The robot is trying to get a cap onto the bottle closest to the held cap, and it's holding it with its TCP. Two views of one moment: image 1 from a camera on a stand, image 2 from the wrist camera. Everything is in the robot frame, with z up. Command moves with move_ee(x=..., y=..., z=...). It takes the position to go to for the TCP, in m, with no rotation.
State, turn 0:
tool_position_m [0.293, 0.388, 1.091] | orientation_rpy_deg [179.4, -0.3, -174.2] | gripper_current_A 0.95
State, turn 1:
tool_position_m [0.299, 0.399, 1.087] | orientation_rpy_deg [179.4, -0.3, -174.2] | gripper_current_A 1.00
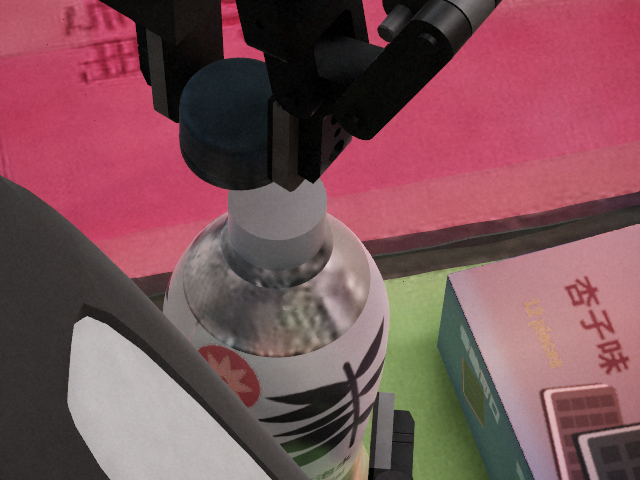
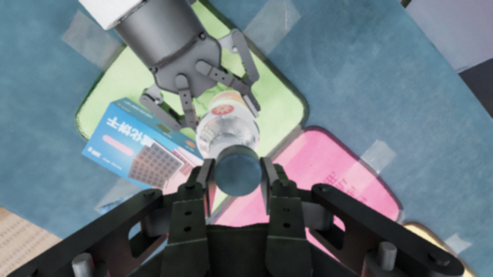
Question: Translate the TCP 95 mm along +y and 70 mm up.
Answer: move_ee(x=0.299, y=0.494, z=1.157)

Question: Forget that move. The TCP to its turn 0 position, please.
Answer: move_ee(x=0.293, y=0.388, z=1.091)
